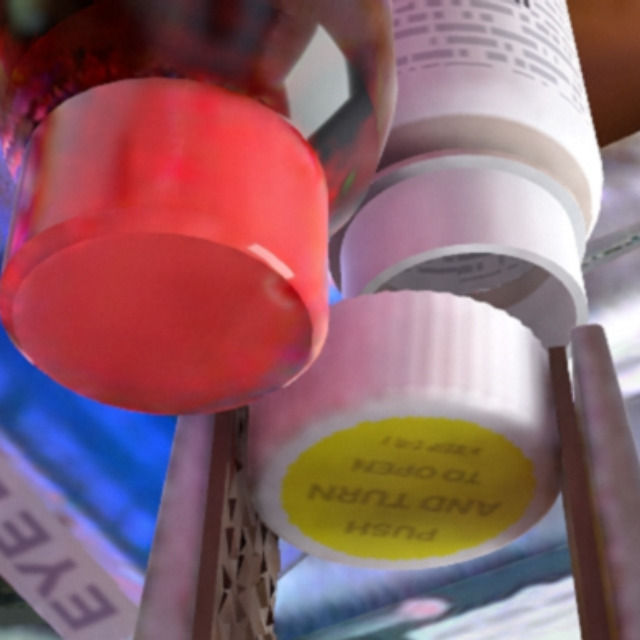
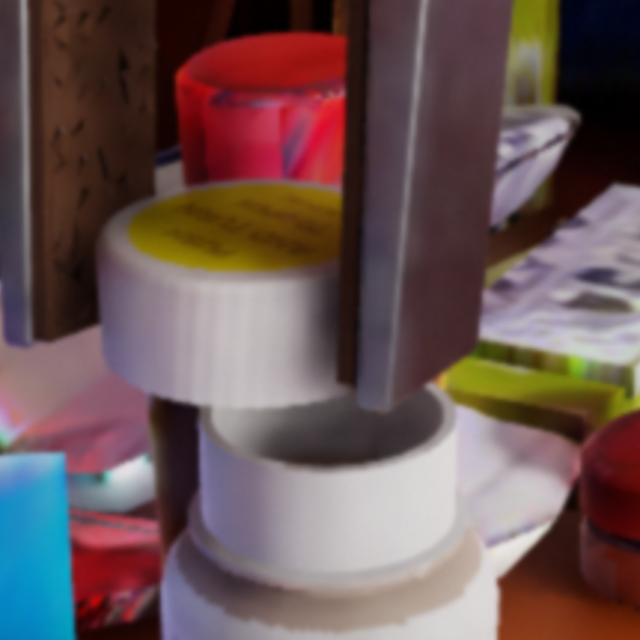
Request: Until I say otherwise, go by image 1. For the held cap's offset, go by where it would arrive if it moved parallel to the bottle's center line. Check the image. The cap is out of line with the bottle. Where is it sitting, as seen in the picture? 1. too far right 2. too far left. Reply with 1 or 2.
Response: 2

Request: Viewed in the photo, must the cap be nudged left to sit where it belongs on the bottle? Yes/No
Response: No

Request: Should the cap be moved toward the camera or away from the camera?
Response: toward the camera
